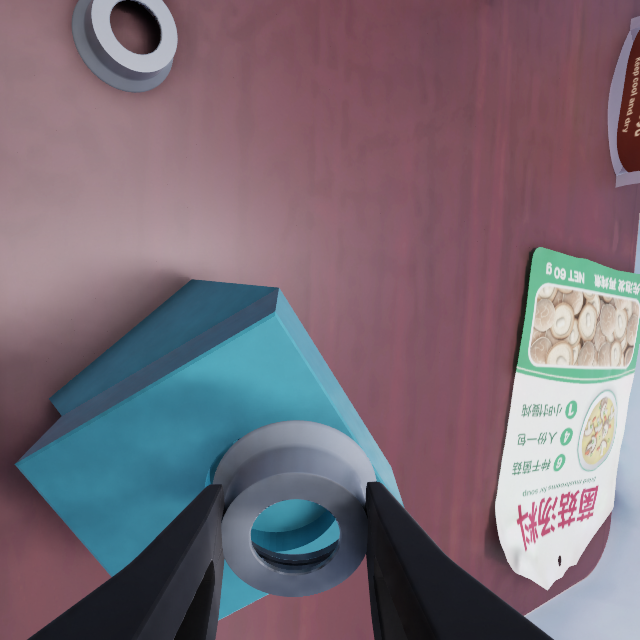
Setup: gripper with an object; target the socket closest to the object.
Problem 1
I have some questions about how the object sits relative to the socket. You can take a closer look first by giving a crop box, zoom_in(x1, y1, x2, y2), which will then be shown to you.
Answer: zoom_in(150, 230, 540, 620)
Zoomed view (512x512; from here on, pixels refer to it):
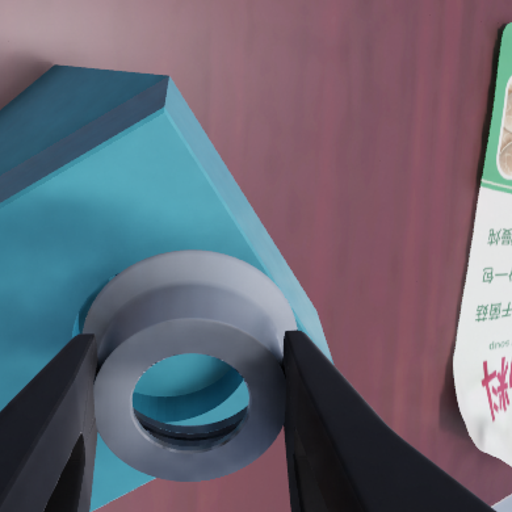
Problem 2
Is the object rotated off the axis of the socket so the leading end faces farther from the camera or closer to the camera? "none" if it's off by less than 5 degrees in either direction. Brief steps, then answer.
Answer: Leading end at [190, 344]
10 mm back along its center line: [190, 382]
If it were straight, that would be at [190, 380]
The difference has a component of 2.3 px farther from the camera
At about 5.28 px/mm, that's 2.3 / 5.28 = 0.4 mm
Its rear end leans asin(0.4 / 10) = 2° that way, so its leading end points closer to the camera
Answer: none
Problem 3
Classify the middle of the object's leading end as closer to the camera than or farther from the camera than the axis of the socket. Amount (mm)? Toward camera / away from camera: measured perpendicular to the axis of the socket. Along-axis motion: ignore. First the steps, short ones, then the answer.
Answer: Leading end at [190, 344], socket at [163, 345]
Gap along the axis ≈ 28.1 mm
Pushed straight in, it lands at [191, 269]
Its miss has a component of 76.8 px closer to the camera
Scale that way ≈ 4.04 px/mm
Offset = 76.8 / 4.04 = 19.0 mm
Answer: closer, 19.0 mm
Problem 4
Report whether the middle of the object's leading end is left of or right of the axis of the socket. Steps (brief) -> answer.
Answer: Leading end at [190, 344], socket at [163, 345]
Gap along the axis ≈ 28.1 mm
Pushed straight in, it lands at [191, 269]
Its miss has a component of 24.3 px right
Scale that way ≈ 4.54 px/mm
Offset = 24.3 / 4.54 = 5.4 mm
Answer: right
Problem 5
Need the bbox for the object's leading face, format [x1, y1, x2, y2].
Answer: [82, 248, 297, 431]
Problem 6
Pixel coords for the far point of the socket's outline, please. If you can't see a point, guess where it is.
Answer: [160, 422]
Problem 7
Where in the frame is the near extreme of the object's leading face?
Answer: [195, 248]
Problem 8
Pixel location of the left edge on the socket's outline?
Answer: [71, 343]
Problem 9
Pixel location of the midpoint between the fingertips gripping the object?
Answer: [191, 362]
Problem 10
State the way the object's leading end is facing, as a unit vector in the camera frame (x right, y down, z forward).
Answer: [-0.05, -0.31, 0.95]
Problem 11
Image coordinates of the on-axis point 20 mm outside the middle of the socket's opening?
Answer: [159, 405]
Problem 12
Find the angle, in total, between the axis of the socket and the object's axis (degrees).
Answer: 2 degrees
